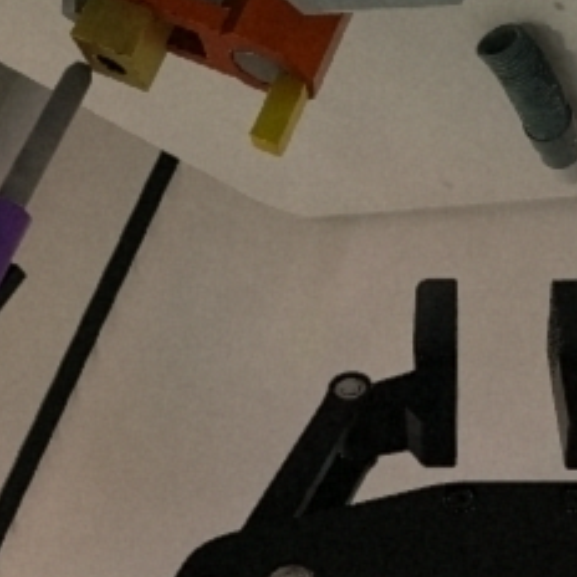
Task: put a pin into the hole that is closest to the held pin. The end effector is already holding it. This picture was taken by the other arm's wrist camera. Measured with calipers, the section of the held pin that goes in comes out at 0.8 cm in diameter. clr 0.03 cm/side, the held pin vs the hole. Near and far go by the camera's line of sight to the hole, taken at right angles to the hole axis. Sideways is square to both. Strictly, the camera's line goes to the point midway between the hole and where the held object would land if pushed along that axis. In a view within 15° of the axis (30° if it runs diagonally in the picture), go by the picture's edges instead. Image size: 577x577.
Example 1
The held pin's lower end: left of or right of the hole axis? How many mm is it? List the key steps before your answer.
Leading end at (83, 66), hole at (110, 64)
Gap along the axis ≈ 2.1 mm
Pushed straight in, it lands at (86, 60)
Its miss has a component of 22.6 px left
Scale that way ≈ 3.75 px/mm
Offset = 22.6 / 3.75 = 6.0 mm
So: left, 6.0 mm
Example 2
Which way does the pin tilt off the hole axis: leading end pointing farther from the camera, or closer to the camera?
farther
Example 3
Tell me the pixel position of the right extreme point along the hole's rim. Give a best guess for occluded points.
(124, 72)
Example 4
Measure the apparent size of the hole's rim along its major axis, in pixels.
33 px
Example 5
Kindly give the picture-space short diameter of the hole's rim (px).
9 px
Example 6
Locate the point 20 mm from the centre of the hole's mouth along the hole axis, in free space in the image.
(80, 123)
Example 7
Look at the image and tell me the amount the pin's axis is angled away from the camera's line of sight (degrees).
57°
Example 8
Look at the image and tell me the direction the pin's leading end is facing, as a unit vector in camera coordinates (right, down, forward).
[0.18, -0.85, 0.49]
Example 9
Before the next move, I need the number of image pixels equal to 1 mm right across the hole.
3.8
